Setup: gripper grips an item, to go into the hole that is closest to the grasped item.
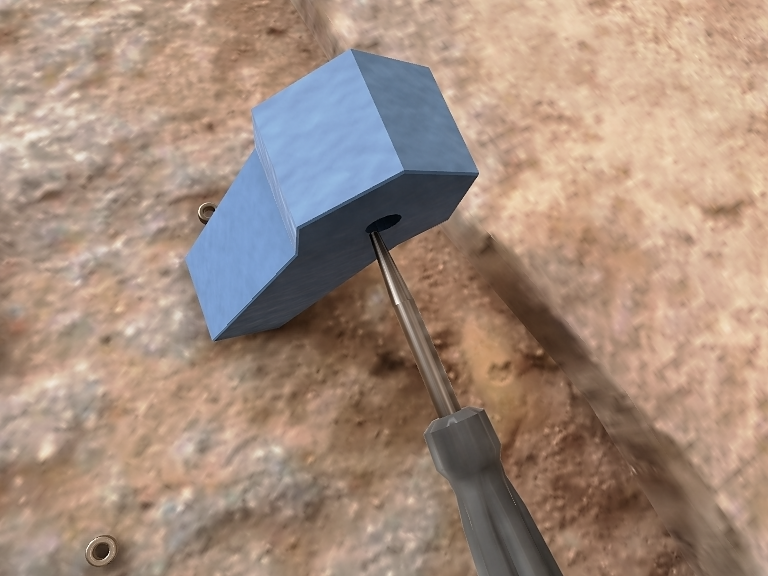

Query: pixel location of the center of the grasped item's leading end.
[373, 232]
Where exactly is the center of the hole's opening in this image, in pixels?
[383, 224]
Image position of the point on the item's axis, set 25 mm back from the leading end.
[409, 318]
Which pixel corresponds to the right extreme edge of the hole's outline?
[401, 216]
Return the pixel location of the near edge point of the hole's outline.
[381, 217]
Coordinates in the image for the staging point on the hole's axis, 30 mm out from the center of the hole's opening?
[427, 328]
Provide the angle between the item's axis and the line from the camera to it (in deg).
73
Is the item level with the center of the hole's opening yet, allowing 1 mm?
yes
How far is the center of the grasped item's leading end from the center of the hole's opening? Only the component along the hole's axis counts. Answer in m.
0.0006 m
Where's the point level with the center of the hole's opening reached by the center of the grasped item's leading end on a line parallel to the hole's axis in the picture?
[372, 230]
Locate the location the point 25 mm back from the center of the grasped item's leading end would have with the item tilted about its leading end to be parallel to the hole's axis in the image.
[408, 318]
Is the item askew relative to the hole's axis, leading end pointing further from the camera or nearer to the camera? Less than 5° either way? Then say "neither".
neither
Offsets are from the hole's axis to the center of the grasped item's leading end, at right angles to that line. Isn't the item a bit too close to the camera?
No
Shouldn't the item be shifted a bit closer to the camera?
Yes
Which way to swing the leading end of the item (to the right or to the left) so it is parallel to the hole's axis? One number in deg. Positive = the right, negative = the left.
0
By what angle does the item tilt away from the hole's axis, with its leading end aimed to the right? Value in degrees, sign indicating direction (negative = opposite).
0
